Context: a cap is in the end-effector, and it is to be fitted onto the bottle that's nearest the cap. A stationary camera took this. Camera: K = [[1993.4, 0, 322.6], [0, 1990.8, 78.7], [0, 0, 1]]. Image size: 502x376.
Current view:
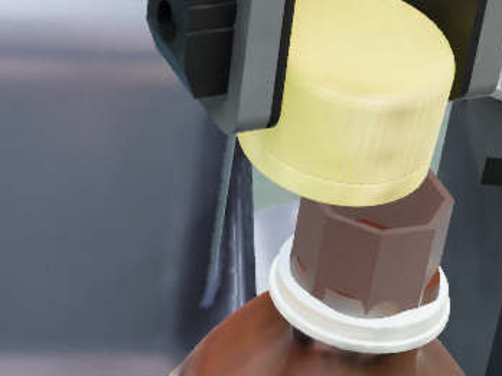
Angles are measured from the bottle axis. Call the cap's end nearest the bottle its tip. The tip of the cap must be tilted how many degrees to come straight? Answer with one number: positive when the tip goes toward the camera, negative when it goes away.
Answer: +6°
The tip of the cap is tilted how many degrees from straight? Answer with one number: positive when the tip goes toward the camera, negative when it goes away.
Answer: -6°
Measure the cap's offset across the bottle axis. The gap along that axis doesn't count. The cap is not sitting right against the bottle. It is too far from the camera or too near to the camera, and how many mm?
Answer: Too near to the camera, by 16.8 mm.
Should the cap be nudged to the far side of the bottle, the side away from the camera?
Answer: Yes
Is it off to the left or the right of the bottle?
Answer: left
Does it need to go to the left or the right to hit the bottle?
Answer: right
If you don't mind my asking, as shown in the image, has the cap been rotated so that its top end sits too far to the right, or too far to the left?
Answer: Its top end sits 3° too far to the right.
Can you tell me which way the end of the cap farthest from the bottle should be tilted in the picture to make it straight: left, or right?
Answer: Left
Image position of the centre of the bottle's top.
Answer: [379, 191]
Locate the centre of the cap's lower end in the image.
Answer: [334, 140]
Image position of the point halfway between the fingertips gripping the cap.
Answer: [340, 46]
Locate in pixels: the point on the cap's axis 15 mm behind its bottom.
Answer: [354, 61]
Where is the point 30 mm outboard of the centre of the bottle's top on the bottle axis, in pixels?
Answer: [410, 30]
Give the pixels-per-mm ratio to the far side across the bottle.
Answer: 3.4
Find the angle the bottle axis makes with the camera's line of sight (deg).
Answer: 56°
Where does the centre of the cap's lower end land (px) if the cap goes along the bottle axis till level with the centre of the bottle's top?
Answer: [316, 240]
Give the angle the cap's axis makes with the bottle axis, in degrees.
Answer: 7°
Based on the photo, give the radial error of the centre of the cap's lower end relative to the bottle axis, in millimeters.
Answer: 18.7 mm
